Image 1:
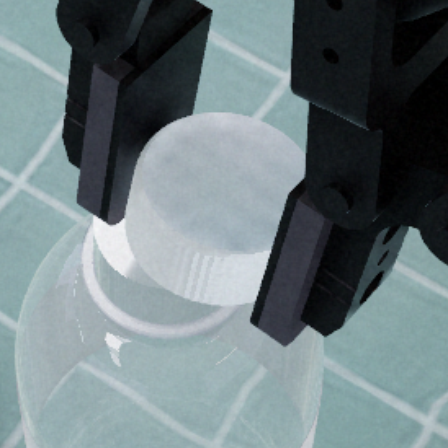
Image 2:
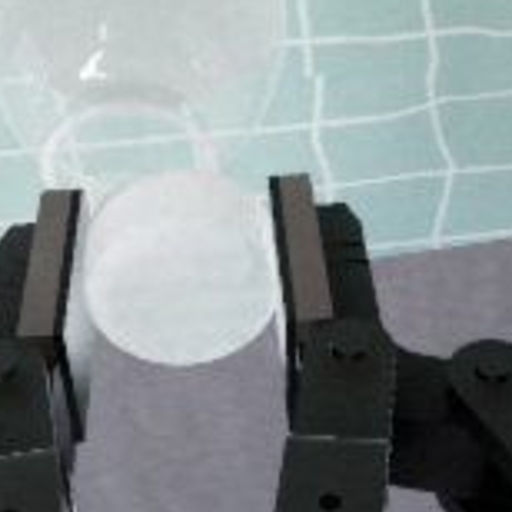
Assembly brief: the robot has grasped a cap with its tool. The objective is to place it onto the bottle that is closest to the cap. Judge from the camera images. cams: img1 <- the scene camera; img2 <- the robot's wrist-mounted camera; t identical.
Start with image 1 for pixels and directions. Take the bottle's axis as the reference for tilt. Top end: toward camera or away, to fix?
toward

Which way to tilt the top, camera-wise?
Toward the camera.

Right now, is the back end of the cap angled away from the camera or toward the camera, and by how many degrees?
Away from the camera, 8 degrees

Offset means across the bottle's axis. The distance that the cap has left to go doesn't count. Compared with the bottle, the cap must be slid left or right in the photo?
Left

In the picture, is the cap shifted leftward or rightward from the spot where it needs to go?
It's shifted rightward.

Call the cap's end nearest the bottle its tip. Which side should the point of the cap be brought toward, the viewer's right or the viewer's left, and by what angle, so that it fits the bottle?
The viewer's right, 7°

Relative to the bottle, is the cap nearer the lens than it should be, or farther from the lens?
Nearer

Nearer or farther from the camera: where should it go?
farther
